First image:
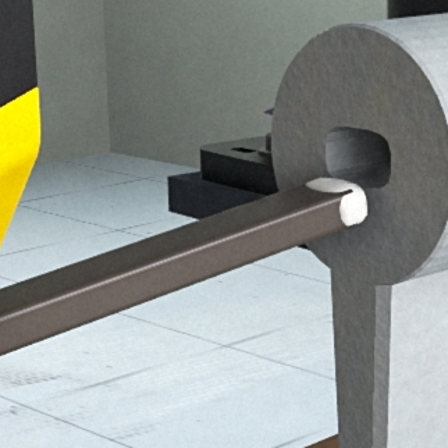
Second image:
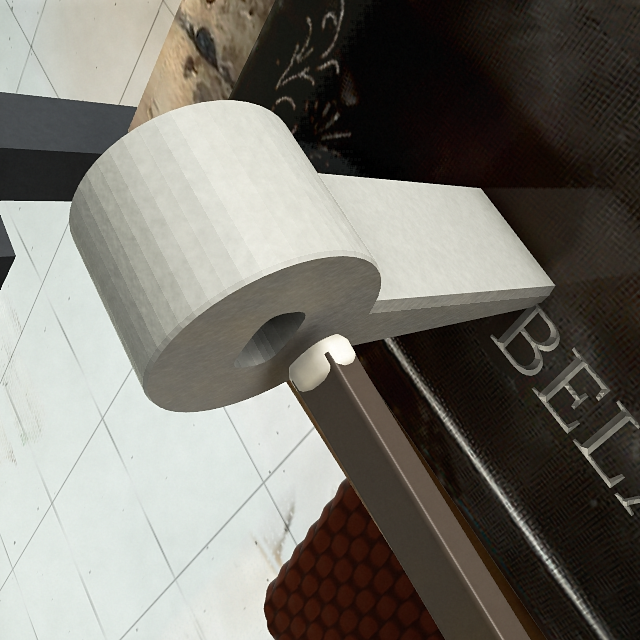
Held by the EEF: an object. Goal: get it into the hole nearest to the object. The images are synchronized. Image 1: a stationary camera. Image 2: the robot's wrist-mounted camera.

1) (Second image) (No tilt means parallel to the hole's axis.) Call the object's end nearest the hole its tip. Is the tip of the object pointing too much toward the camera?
Yes

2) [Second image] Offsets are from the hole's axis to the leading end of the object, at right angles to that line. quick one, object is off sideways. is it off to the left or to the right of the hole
to the right

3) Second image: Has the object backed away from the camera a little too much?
Yes

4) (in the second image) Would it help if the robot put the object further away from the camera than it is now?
No
